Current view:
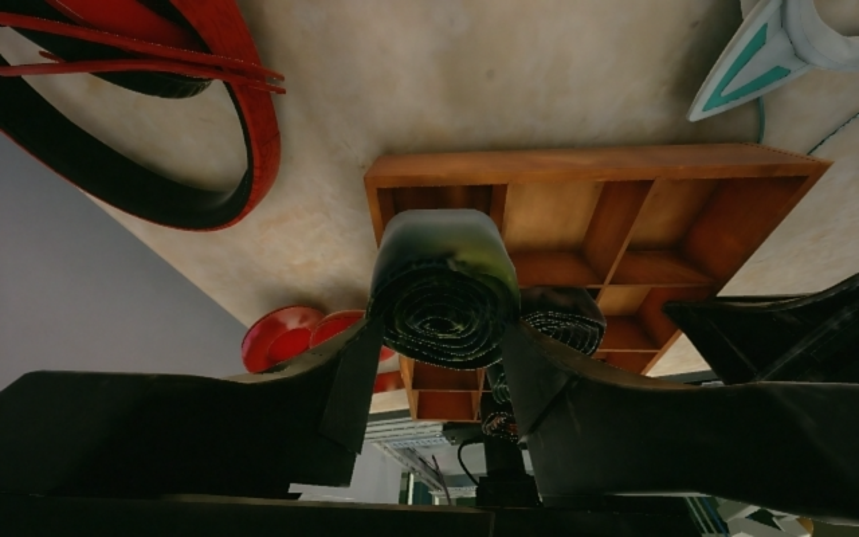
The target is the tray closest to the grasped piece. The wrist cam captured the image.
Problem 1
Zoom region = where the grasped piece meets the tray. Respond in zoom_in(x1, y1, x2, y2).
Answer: zoom_in(350, 110, 600, 360)
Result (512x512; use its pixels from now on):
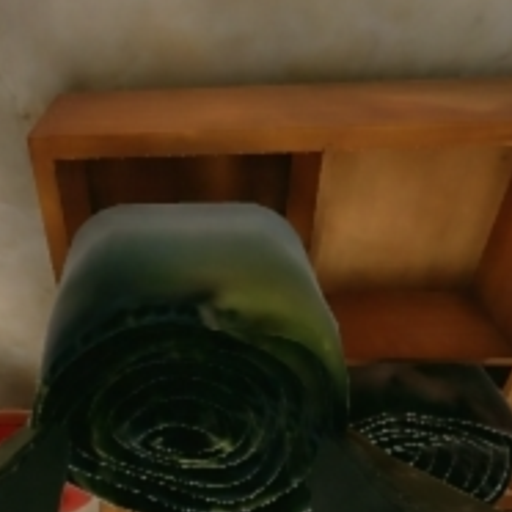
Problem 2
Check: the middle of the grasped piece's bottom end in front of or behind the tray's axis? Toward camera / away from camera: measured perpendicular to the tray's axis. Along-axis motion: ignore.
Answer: behind
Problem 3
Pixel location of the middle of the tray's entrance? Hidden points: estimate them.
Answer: (188, 271)
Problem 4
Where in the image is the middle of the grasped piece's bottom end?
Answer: (185, 305)
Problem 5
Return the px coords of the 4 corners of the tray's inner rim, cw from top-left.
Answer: (52, 158), (324, 150), (294, 359), (88, 361)
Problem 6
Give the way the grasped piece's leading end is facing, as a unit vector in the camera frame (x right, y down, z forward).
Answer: [0.04, -0.61, 0.79]
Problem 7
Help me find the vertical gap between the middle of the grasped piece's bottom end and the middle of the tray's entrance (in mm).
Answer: 4 mm
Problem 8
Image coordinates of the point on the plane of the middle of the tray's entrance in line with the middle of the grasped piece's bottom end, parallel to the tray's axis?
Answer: (185, 298)
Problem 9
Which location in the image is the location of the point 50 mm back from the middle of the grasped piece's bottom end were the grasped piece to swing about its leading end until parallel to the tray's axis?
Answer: (184, 411)
